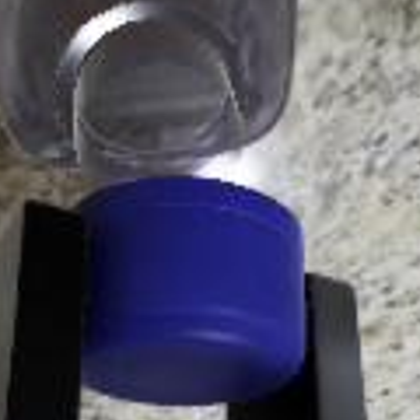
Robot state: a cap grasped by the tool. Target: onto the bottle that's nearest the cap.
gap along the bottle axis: 23.8 mm
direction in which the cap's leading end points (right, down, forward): [0.02, -0.92, 0.39]
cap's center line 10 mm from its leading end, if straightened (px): (190, 292)
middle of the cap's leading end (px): (181, 240)
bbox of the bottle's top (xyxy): [74, 64, 243, 214]
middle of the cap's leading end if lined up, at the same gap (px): (176, 241)
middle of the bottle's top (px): (160, 145)
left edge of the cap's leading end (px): (62, 243)
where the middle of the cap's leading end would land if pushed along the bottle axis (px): (164, 144)

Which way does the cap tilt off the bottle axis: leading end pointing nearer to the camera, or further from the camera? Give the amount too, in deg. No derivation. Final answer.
23 degrees nearer
